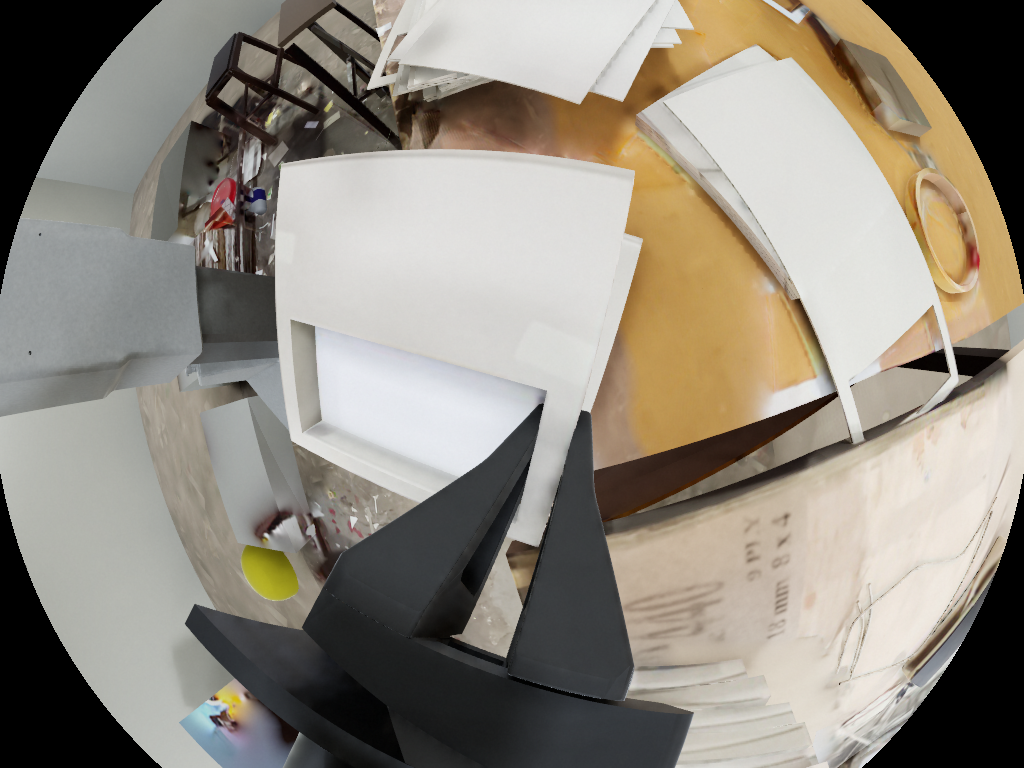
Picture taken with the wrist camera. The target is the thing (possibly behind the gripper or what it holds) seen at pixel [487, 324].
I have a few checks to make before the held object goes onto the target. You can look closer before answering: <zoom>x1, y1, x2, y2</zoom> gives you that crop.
<zoom>120, 100, 730, 710</zoom>
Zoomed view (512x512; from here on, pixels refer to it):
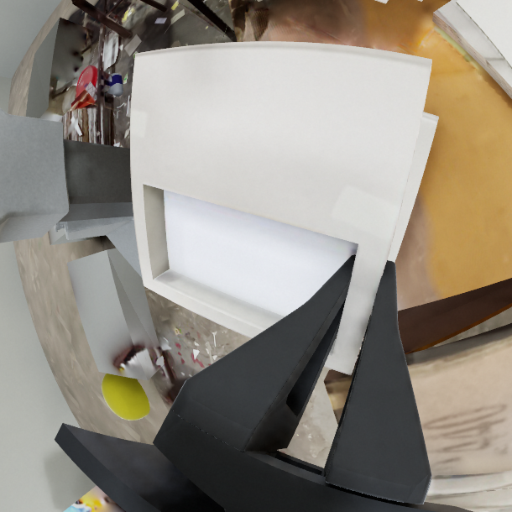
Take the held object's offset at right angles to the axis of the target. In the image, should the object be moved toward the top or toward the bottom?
Top
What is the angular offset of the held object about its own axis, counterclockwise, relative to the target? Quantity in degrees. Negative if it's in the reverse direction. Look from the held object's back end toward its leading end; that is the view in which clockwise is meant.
3
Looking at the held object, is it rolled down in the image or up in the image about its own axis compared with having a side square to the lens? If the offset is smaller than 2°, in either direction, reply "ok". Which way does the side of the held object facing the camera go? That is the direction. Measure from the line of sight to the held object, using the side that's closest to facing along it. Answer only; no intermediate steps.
Down
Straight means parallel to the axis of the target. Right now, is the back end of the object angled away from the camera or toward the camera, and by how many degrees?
Away from the camera, 2 degrees
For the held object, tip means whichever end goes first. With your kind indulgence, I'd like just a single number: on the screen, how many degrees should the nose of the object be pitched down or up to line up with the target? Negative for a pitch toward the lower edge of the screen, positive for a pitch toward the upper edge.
-15°
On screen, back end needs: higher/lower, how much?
Higher, 15°
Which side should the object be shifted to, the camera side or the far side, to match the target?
The camera side, 6.8 mm.
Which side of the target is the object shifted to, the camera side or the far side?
The far side, 6.8 mm.
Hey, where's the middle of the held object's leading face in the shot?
(253, 195)
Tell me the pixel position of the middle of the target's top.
(308, 188)
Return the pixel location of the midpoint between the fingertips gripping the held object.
(371, 267)
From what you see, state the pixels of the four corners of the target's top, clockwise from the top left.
(252, 77), (439, 116), (374, 320), (205, 253)
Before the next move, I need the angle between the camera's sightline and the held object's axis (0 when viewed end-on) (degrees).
35°
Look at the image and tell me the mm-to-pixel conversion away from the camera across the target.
1.7
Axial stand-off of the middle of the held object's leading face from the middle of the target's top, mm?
51.5 mm
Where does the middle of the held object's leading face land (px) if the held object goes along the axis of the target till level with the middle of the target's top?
(296, 198)
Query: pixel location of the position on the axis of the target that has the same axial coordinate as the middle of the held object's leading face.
(269, 182)
